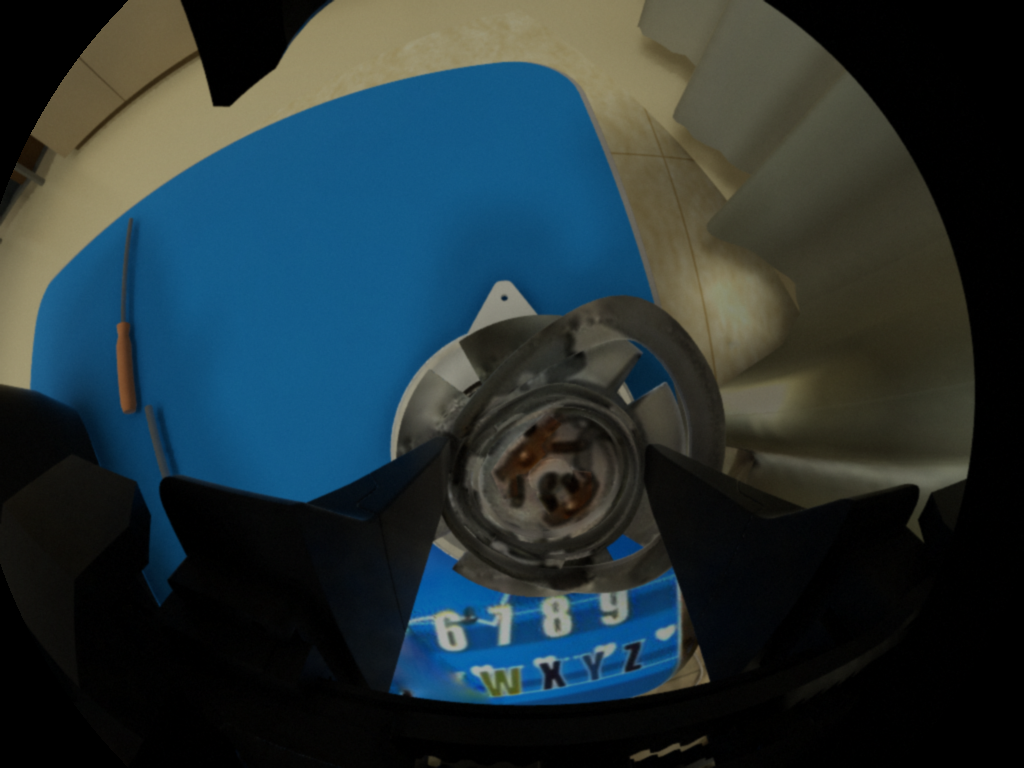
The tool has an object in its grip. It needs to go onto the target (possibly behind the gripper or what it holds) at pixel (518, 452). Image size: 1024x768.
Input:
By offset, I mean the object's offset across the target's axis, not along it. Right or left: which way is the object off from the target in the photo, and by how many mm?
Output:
Right, 8.7 mm
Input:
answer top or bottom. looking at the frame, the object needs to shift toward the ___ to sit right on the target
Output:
top
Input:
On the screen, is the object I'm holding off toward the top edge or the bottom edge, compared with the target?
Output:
bottom
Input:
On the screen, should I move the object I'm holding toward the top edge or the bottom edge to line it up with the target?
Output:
top
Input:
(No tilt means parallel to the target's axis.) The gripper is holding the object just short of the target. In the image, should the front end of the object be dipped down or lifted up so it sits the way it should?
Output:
down
